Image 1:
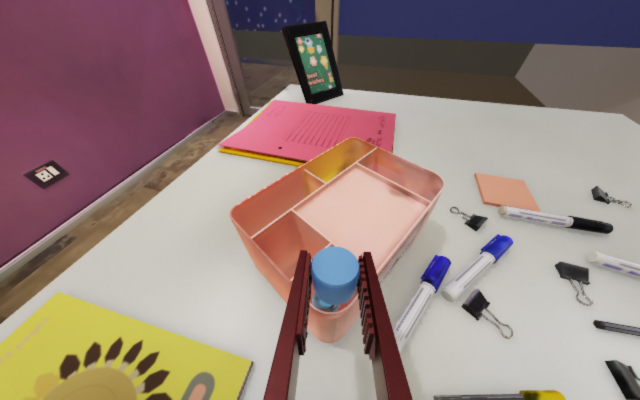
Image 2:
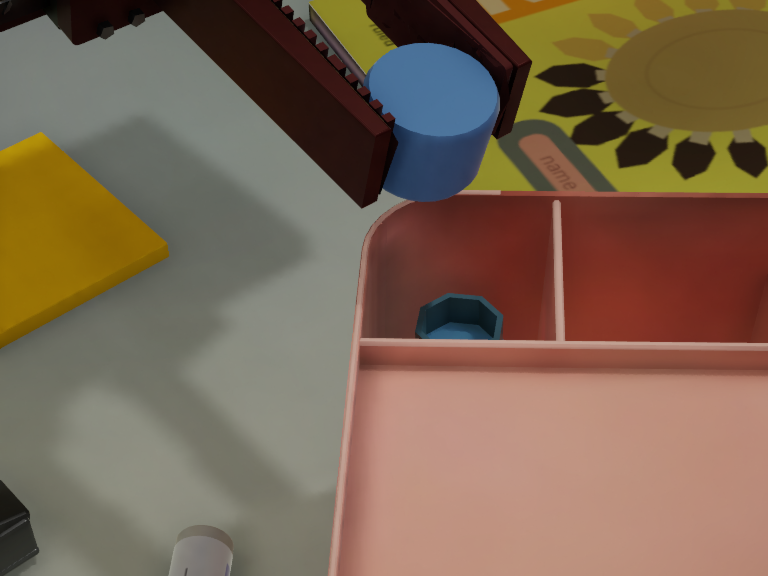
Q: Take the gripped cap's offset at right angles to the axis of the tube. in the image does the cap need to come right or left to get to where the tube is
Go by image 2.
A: right

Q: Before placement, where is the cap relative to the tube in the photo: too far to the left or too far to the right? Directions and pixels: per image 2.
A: It's too far to the left.

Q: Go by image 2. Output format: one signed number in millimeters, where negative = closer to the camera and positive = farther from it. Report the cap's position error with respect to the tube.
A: 4.4

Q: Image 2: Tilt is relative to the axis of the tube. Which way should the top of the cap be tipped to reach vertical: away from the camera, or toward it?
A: away

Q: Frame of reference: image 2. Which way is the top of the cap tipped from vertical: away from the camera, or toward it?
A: toward

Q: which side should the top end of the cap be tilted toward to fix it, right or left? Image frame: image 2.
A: left

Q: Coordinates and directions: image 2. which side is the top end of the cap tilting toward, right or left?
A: right
